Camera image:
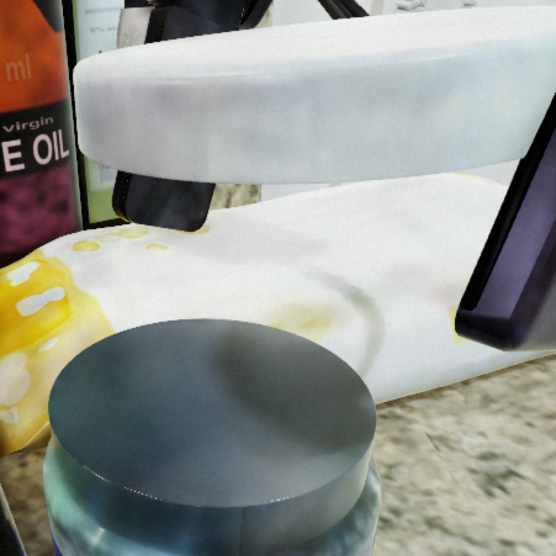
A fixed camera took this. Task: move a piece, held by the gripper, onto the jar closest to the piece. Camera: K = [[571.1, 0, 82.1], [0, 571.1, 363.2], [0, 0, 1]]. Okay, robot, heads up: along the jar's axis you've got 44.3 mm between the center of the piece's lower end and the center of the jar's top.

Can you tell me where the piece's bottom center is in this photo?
(301, 122)
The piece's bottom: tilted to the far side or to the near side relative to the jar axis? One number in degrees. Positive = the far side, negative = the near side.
1
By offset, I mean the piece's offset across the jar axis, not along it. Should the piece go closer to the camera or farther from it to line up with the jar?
Closer
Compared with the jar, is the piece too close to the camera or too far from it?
Too far
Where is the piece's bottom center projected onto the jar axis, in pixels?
(208, 134)
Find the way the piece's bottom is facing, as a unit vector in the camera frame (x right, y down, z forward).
[0.11, 0.85, 0.52]
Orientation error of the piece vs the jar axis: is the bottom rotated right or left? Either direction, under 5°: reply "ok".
ok
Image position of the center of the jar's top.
(203, 388)
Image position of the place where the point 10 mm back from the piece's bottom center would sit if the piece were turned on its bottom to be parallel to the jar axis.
(309, 44)
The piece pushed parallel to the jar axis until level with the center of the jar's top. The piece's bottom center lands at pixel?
(277, 377)
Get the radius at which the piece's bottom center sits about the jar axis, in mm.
14 mm
